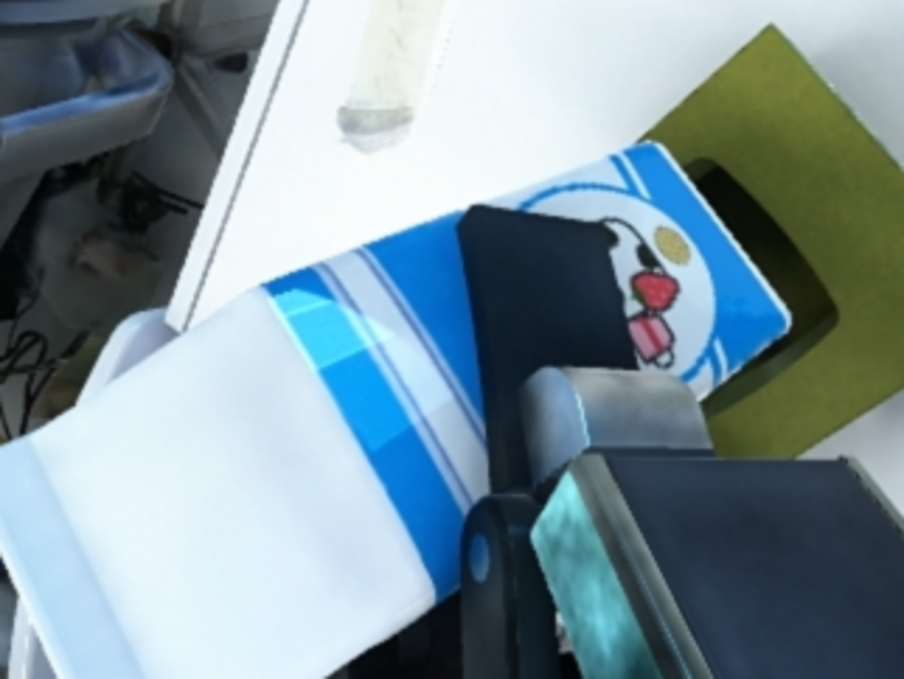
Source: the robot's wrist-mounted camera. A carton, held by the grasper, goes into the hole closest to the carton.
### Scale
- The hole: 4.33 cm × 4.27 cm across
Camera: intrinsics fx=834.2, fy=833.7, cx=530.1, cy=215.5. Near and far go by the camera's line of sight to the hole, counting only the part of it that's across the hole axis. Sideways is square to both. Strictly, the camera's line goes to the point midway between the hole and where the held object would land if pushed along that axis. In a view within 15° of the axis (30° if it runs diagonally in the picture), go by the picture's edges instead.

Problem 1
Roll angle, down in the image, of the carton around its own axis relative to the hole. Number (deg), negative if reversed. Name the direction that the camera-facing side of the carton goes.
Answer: 1
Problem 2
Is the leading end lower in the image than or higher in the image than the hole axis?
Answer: higher
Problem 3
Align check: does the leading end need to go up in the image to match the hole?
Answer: no
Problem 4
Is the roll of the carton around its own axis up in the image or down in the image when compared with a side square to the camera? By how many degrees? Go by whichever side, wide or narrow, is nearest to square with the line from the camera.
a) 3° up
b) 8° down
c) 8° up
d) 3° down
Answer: c
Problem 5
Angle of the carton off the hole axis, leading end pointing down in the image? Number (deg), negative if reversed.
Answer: 0
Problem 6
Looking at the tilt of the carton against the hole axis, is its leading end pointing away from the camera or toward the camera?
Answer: toward
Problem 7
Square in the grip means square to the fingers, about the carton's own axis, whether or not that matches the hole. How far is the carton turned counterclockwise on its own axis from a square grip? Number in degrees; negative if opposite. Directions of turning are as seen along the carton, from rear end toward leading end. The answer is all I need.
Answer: -1
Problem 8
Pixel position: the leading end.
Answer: (663, 278)
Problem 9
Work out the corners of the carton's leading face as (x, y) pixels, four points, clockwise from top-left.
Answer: (658, 133), (802, 319), (667, 407), (553, 245)
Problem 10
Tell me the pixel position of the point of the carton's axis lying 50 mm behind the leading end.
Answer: (459, 393)
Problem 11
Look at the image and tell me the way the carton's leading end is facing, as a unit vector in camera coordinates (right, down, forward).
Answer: [0.69, -0.29, 0.66]
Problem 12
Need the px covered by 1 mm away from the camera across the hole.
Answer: 4.9
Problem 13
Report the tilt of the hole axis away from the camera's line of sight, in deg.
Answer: 16°
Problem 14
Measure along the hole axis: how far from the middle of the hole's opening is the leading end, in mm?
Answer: 12.7 mm
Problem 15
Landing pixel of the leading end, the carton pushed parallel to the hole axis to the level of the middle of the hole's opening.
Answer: (680, 269)
